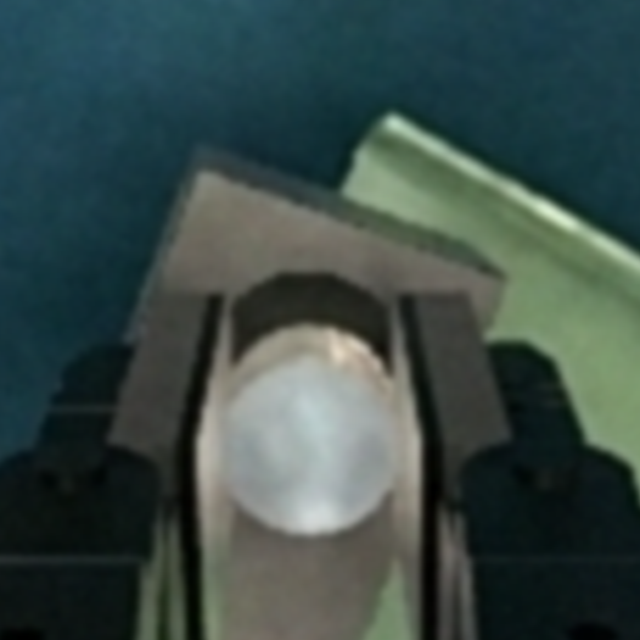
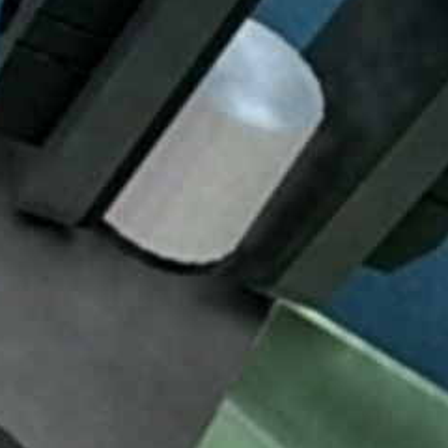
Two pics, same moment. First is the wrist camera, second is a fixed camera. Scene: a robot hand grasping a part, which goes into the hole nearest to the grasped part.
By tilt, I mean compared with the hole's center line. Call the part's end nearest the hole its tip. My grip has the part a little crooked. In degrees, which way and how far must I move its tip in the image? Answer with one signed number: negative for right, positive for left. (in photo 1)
3°
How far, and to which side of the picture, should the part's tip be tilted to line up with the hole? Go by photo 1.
3° to the left
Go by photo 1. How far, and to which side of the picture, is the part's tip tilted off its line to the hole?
3° to the right
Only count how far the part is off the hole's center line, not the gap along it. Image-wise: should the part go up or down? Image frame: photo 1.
Up
